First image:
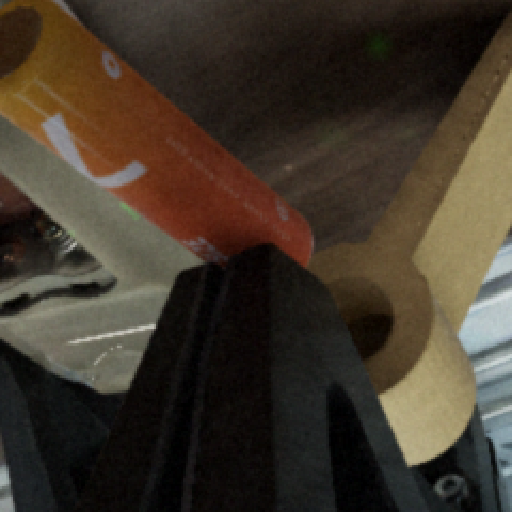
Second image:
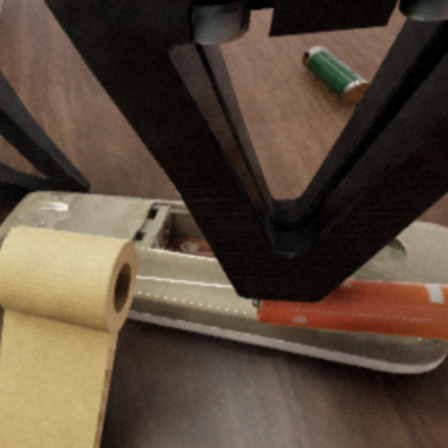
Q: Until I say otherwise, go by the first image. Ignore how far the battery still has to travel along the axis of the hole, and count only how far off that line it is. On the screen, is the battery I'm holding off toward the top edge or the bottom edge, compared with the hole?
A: bottom
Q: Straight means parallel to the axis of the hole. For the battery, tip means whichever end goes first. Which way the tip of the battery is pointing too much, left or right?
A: It points too much to the right.
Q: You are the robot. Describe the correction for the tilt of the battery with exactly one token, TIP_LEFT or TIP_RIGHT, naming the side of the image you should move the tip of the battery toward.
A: TIP_LEFT
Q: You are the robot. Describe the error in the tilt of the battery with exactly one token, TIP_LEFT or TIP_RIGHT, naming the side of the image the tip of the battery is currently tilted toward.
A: TIP_RIGHT
